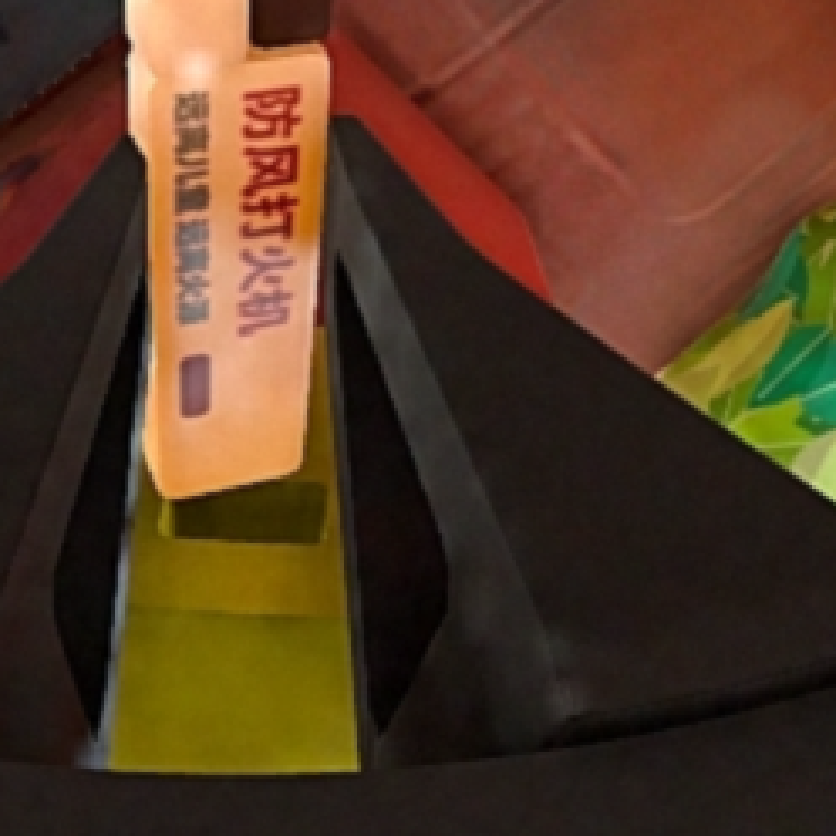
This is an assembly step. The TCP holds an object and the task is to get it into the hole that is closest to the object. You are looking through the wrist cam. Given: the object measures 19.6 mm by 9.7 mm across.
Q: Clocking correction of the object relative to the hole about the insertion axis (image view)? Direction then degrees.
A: CW 22.1 deg
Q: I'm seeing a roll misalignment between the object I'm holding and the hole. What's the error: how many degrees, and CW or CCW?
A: 22.1° CCW
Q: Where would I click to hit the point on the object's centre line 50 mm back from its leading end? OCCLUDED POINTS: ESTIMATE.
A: (227,155)
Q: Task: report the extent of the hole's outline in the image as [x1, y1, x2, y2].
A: [156, 475, 328, 544]
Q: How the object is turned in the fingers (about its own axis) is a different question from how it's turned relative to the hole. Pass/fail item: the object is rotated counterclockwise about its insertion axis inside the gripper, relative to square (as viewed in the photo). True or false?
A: True
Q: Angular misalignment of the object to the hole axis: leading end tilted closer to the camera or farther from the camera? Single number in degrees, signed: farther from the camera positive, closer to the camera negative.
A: +5.0
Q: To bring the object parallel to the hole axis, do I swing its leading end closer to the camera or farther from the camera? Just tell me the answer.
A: Closer
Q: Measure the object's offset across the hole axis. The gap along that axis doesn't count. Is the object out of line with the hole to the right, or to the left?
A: left
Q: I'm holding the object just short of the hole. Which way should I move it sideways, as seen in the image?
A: Right.
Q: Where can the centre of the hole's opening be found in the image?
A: (245,509)
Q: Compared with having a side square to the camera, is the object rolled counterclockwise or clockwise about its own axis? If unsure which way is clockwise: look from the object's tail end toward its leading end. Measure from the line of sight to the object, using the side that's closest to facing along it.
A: Counterclockwise
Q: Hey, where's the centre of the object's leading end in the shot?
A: (222,466)
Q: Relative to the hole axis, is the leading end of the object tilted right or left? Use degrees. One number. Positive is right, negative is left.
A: -1.2
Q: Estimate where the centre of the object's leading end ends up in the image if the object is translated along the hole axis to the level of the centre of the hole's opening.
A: (223,508)
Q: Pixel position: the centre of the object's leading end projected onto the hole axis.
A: (245,467)
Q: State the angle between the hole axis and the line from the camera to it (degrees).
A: 43.8 deg
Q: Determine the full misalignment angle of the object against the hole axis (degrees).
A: 5.1 deg
